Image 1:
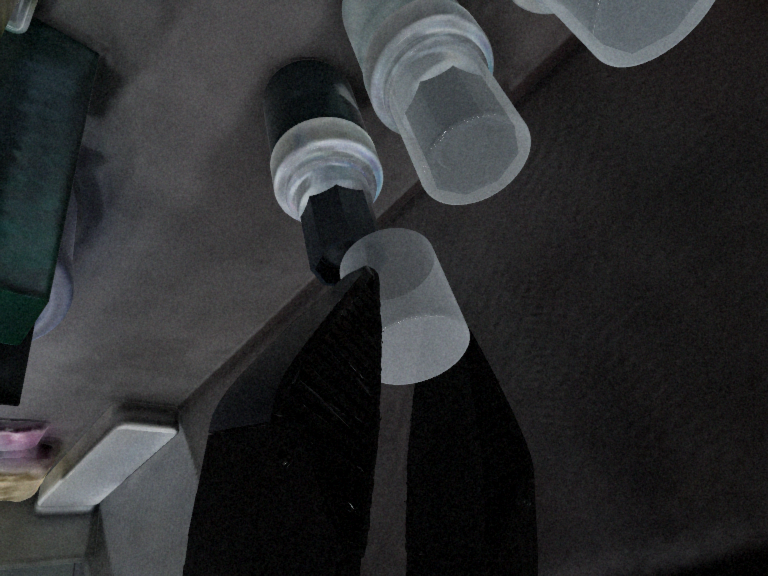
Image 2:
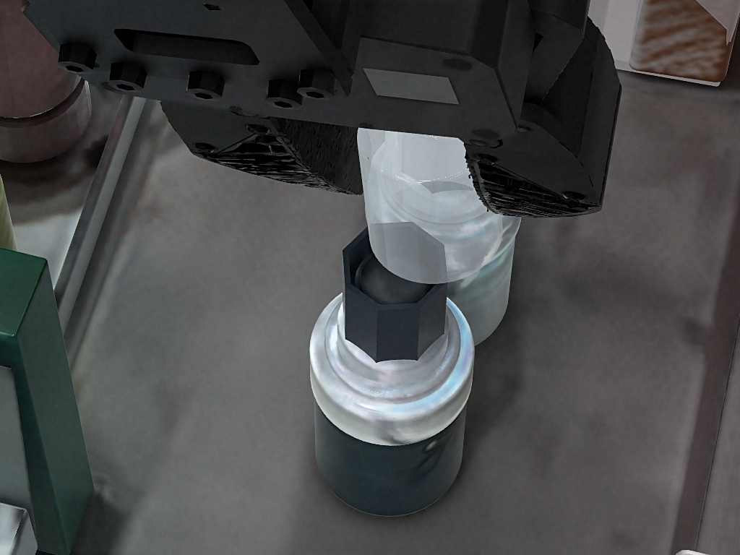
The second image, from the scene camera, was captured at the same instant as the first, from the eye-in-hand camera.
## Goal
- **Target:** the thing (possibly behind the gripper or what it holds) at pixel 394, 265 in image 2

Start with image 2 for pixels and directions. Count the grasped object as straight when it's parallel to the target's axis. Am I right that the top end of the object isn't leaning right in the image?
Yes
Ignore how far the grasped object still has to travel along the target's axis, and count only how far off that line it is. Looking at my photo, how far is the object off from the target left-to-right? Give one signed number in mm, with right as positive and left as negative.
+9 mm
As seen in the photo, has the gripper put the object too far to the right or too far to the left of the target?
It has put it too far to the right.
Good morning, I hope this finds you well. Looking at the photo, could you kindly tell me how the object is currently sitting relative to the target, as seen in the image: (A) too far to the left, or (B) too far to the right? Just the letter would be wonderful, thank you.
B
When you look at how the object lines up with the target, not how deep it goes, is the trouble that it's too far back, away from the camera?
Yes
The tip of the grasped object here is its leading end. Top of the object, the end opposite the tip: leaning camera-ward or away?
Away
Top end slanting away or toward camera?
away
